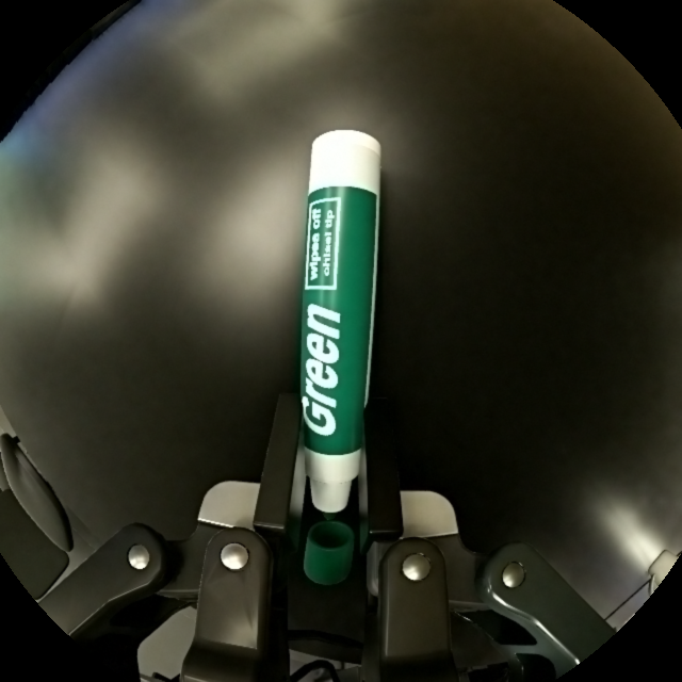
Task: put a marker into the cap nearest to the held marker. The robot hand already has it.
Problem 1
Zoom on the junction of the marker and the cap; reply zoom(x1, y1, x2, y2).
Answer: zoom(240, 420, 440, 620)
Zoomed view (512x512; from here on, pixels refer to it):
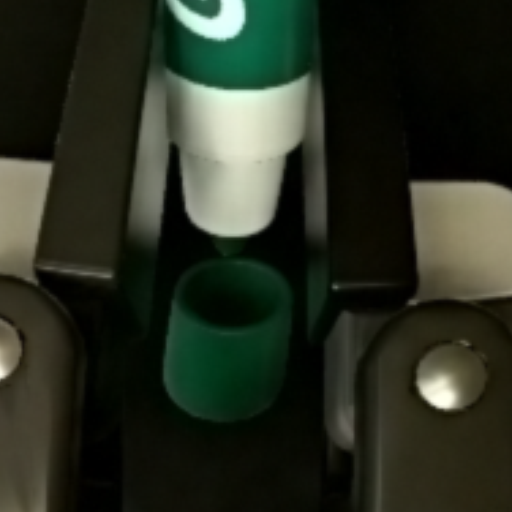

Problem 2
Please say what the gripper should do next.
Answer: Shift the marker 1 mm right and 1 mm farther from the camera. Then guide it straight in.

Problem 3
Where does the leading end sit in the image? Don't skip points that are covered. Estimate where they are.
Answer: (229, 248)

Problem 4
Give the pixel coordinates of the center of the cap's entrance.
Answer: (233, 292)

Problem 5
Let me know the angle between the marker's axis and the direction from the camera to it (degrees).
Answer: 45

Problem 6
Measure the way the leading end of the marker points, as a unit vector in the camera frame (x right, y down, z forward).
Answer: [-0.05, 0.99, 0.14]

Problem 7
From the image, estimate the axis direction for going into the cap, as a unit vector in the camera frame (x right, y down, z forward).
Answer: [-0.04, 0.99, 0.14]

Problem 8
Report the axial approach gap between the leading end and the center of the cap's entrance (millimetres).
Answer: 10

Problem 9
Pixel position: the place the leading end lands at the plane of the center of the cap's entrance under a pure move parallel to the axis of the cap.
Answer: (227, 295)

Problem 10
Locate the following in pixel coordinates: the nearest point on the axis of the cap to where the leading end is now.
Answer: (235, 245)

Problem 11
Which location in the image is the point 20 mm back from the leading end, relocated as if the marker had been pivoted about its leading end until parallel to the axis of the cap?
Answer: (232, 128)
